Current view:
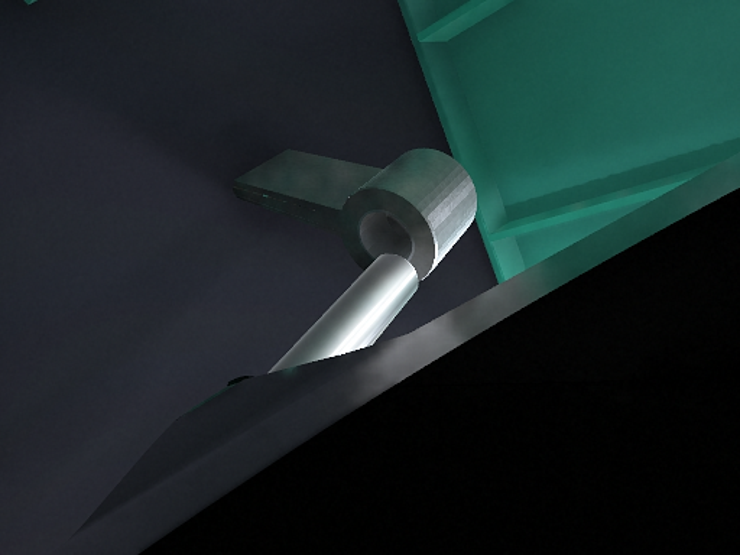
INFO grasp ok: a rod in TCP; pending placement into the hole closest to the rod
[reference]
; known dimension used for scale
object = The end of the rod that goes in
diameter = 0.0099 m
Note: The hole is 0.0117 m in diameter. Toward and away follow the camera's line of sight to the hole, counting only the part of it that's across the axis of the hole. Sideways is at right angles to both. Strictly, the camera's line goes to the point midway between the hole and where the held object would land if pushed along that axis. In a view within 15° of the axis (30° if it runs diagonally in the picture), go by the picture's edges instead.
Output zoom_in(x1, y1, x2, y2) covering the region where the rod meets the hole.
zoom_in(300, 150, 530, 380)
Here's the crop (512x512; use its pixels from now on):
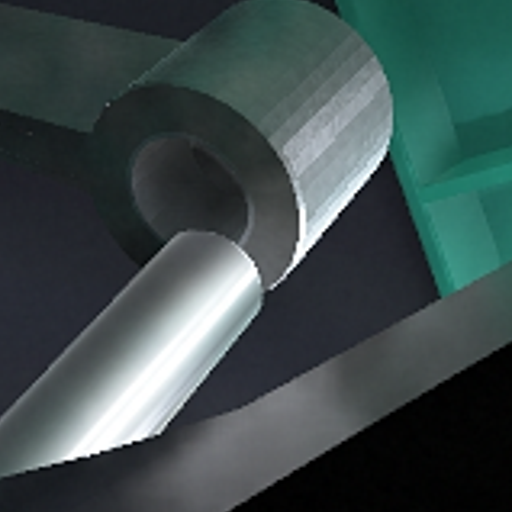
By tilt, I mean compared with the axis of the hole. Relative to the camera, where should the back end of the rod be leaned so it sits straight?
Toward the camera
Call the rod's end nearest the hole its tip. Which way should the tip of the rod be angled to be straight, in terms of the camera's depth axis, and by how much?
Away from the camera, 5°
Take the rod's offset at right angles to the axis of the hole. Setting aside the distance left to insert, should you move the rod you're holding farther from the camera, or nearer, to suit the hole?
Nearer
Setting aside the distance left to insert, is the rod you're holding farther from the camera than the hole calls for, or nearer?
Farther
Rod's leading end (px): x=218, y=271
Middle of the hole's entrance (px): x=188, y=197
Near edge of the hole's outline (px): x=223, y=159
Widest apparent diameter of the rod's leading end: 111 px
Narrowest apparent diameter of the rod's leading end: 73 px
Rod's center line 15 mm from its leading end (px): x=126, y=375
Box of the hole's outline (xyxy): [132, 137, 248, 255]
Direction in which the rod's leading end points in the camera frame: [0.53, -0.57, 0.63]
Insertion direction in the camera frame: [0.51, -0.52, 0.69]
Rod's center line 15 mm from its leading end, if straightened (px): x=130, y=366
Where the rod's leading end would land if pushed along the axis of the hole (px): x=224, y=264
